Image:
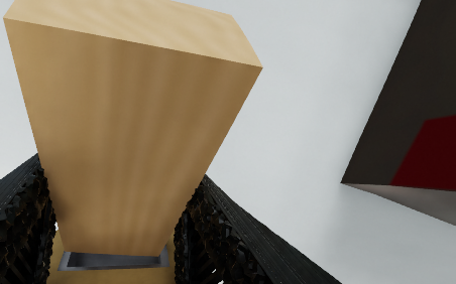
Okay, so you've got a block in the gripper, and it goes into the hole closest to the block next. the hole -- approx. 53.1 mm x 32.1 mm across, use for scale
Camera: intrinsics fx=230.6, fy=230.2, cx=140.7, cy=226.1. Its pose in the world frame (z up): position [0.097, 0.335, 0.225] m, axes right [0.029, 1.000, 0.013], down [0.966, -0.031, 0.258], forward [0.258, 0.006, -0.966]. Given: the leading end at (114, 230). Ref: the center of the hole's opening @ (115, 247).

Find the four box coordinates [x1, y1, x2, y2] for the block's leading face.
[64, 206, 158, 257]
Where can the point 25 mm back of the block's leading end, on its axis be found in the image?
(117, 205)
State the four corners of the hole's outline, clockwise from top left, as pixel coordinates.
(77, 233), (156, 230), (161, 264), (65, 267)
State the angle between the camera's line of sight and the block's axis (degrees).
30
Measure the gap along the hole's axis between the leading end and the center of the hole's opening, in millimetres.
12
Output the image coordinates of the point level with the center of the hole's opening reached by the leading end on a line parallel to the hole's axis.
(116, 247)
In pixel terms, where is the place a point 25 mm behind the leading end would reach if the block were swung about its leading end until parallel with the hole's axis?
(110, 192)
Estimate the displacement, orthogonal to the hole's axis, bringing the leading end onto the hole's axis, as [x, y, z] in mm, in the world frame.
[0.0, -0.2, 0.1]
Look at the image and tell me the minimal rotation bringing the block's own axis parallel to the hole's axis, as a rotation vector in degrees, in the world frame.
[4, -24, 10]
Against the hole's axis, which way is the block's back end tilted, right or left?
Right
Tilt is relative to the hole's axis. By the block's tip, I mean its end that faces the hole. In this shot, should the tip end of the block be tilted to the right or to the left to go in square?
It should be tilted to the right.
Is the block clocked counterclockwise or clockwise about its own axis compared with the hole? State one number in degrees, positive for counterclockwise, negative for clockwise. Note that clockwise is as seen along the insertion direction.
1
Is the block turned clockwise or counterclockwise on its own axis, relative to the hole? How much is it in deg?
1 degree counterclockwise
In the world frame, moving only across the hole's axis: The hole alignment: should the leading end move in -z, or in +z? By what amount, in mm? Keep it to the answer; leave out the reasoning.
0 mm
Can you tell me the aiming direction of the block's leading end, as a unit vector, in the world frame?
[0.71, -0.18, -0.68]
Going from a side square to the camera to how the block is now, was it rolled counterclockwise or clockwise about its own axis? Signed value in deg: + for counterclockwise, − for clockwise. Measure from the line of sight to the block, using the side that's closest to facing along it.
4
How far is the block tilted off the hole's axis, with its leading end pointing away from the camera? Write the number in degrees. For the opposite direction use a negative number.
25
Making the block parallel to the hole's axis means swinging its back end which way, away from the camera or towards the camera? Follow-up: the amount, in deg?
25 degrees away
